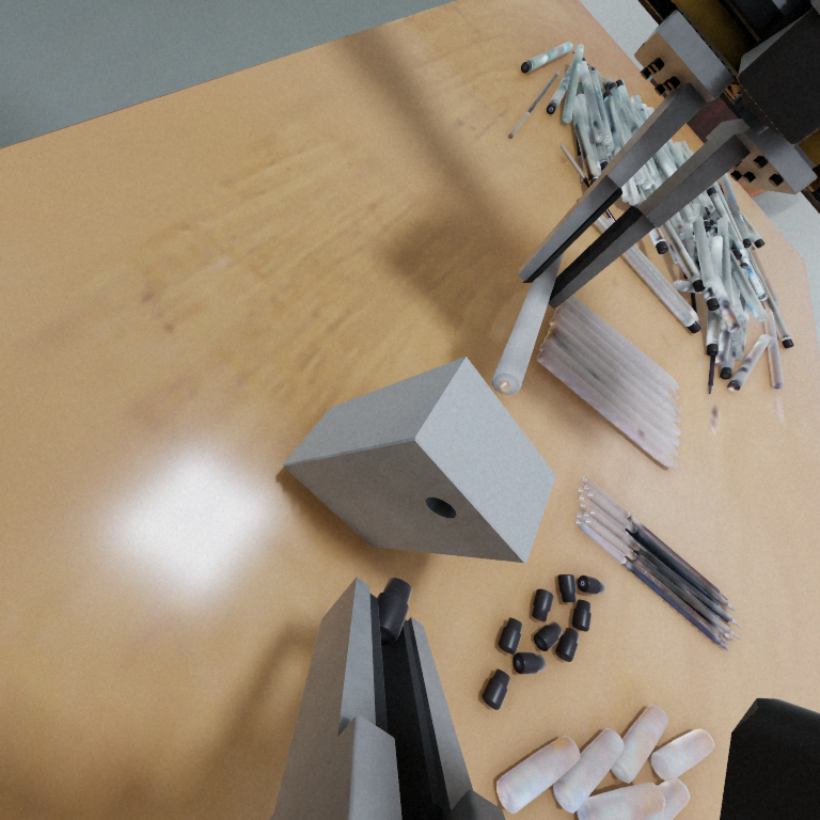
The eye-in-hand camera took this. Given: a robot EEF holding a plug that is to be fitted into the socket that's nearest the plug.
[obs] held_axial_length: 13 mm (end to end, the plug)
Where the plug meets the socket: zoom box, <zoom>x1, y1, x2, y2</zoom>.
<zoom>300, 470, 490, 660</zoom>
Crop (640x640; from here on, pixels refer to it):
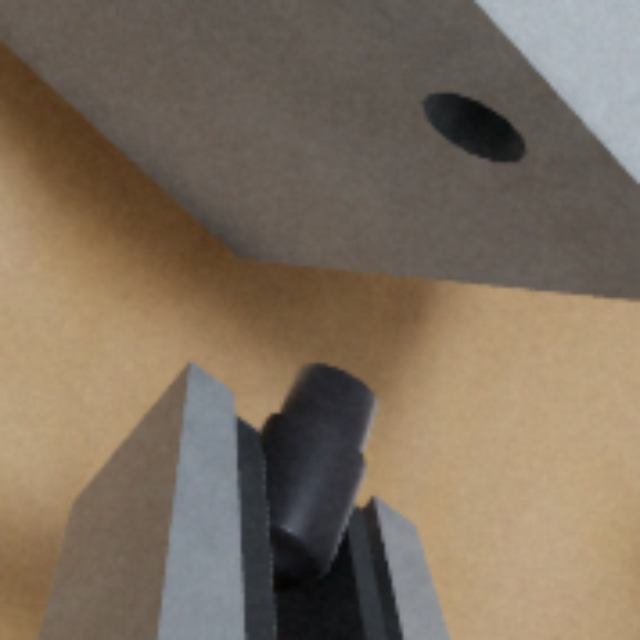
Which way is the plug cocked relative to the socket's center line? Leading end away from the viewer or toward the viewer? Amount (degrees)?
Away, 12 degrees
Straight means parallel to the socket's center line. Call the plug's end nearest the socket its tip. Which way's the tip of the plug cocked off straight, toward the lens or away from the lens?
Away
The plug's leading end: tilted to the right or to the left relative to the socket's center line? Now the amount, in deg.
Left, 5 degrees
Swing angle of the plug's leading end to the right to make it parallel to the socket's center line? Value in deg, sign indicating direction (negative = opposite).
5
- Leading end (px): (337, 390)
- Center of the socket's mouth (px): (473, 128)
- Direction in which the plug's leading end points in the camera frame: [0.35, -0.59, 0.73]
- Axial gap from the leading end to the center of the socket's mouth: 23 mm
